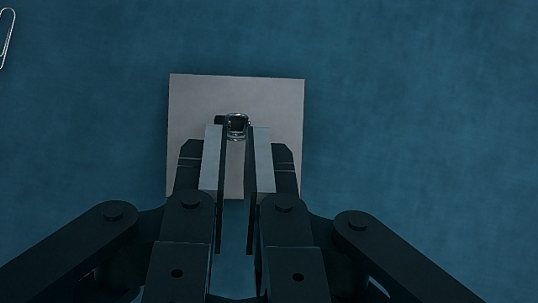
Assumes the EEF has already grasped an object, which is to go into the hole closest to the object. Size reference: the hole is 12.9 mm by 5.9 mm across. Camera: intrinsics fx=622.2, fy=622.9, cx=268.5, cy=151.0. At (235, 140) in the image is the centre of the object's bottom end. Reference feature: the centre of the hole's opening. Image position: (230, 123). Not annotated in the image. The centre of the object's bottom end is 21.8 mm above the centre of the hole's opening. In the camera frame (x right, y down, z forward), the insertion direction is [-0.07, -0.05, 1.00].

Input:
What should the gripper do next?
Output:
Tilt the object's rear end 18° toward the bottom of the picture, pivoting on its leading end. Move the object 5 mm toward the top of the picture. Then slide it straight in.
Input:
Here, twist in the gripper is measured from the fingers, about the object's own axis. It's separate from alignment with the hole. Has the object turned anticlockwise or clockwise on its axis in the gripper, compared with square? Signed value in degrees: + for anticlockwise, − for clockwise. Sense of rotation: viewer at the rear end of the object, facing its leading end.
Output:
0
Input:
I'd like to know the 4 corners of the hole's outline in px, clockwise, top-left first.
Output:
(213, 115), (248, 116), (247, 132), (213, 130)
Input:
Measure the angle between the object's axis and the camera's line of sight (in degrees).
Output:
16
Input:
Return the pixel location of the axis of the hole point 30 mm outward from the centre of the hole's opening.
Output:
(232, 124)
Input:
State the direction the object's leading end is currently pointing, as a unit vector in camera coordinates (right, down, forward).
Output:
[-0.08, 0.25, 0.96]
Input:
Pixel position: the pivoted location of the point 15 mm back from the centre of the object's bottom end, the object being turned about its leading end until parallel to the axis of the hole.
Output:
(236, 141)
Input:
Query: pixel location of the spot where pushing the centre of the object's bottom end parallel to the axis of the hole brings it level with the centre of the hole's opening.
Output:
(234, 138)
